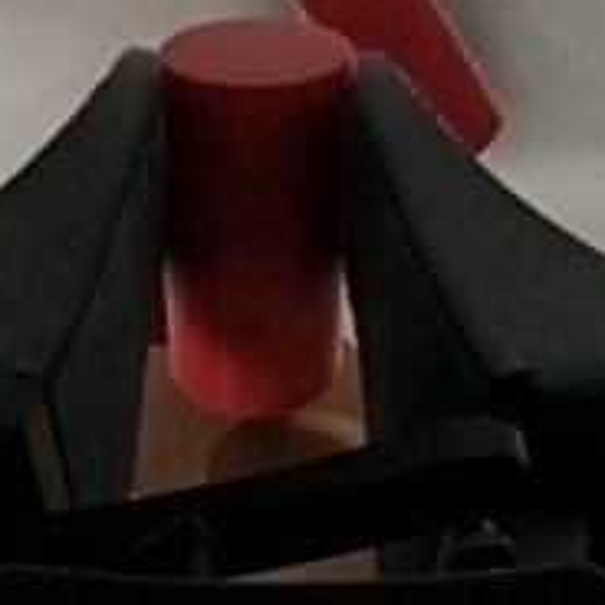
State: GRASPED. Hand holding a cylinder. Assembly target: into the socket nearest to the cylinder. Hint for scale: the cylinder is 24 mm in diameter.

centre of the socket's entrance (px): (298, 467)
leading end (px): (255, 362)
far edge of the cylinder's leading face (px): (258, 313)
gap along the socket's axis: 12.4 mm
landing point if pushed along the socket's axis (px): (254, 423)

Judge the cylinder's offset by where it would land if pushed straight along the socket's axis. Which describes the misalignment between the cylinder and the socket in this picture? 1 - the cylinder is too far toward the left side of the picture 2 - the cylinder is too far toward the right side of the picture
1

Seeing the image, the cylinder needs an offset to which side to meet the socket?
The right

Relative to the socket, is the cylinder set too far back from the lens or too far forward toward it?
Too far back from the lens, 9.5 mm.

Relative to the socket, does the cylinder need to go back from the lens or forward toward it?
Forward toward the lens, 9.5 mm.

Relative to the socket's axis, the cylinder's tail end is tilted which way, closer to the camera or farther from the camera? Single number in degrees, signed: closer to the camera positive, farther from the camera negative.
1
